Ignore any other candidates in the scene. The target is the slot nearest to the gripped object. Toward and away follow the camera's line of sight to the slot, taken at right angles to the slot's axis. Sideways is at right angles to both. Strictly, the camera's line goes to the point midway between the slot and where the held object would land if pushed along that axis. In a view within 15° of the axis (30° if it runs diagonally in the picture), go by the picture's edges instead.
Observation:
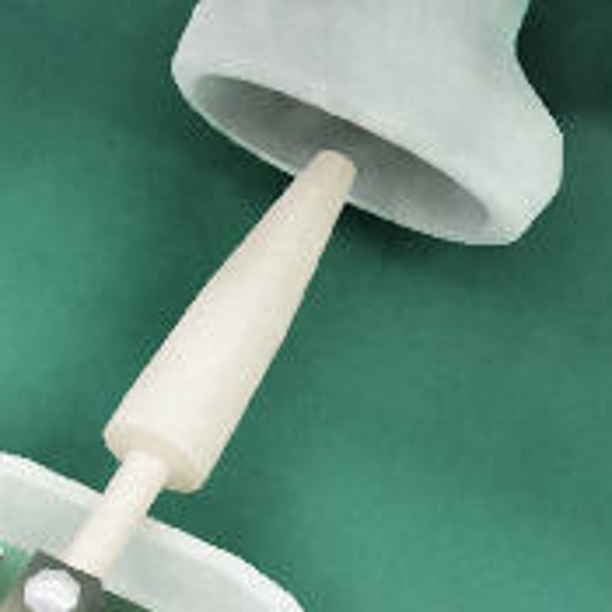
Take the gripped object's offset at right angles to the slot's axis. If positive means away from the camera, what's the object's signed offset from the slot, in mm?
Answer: -1.0 mm

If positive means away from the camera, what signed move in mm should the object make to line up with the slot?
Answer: +1.0 mm

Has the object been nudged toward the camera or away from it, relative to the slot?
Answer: Toward it

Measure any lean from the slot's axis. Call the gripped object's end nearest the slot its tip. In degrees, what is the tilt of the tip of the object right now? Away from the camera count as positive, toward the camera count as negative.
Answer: +5°
